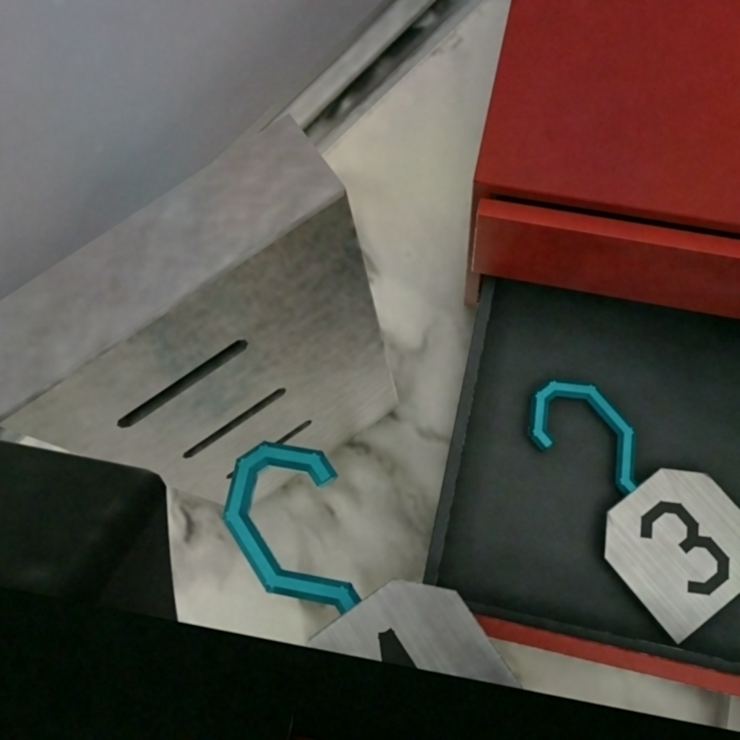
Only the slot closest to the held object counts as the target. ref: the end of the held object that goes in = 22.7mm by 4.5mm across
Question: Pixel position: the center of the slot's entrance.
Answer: (234, 423)
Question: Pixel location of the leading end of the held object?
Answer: (250, 450)
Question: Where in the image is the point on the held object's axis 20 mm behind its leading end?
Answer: (306, 537)
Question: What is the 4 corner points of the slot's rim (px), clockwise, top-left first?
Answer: (179, 455), (282, 385), (288, 391), (187, 460)
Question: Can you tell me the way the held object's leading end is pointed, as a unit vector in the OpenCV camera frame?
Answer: [-0.56, -0.77, 0.30]
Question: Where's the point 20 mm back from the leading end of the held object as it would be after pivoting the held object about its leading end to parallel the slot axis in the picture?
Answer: (307, 537)
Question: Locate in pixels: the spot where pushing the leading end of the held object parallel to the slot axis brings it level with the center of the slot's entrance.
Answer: (235, 425)
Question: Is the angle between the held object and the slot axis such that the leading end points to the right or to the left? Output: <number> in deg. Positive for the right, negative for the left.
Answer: 0
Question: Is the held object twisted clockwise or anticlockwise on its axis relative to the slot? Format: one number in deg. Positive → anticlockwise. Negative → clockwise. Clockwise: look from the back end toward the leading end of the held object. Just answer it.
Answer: -2
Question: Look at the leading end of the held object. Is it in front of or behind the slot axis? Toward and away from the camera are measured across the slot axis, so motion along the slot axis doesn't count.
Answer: Behind
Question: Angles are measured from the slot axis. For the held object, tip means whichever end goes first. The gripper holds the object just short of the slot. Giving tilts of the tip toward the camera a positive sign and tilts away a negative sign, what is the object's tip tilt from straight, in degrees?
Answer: -3°
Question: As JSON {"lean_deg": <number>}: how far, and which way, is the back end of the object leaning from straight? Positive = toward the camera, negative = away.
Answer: {"lean_deg": 3}
